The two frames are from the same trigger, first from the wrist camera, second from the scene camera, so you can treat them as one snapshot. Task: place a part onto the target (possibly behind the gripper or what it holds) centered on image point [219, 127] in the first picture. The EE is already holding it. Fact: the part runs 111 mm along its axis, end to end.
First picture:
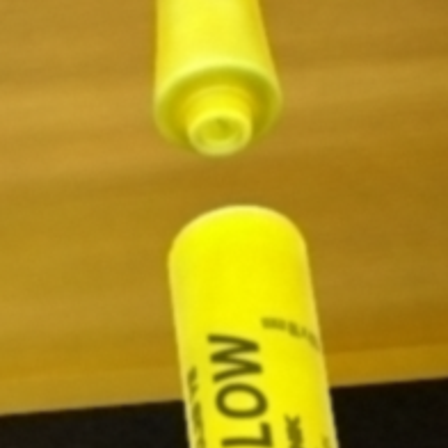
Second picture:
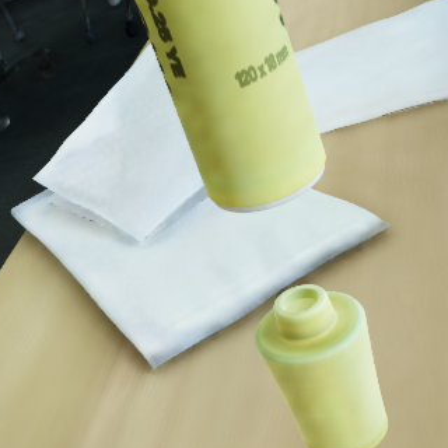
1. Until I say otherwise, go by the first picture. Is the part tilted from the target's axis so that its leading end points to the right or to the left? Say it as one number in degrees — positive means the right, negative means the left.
-2

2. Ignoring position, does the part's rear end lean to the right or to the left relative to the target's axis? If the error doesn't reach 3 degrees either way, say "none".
none

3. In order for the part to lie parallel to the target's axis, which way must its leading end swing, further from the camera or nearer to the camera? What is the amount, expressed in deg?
0 degrees

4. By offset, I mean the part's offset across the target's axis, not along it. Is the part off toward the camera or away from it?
toward

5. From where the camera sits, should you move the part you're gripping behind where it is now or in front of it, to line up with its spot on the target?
Behind

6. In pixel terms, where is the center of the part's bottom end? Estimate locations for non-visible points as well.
[235, 249]

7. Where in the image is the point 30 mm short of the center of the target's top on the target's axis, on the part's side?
[235, 287]

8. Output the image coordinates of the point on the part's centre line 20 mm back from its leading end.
[252, 367]

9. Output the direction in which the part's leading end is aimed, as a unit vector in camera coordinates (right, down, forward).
[-0.05, -0.81, 0.58]

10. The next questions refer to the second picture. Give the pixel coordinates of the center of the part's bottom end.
[267, 180]

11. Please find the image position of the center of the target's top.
[302, 308]

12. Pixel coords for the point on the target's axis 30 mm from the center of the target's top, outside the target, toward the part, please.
[247, 152]

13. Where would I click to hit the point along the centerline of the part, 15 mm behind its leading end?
[237, 93]

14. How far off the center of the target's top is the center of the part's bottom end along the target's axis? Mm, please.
24.8 mm

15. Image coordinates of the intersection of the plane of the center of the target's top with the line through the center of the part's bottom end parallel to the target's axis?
[311, 308]

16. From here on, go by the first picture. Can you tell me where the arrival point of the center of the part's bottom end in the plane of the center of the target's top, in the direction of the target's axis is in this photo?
[221, 118]

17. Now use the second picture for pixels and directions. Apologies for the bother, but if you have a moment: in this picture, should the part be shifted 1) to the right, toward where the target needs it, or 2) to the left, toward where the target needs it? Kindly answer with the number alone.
2
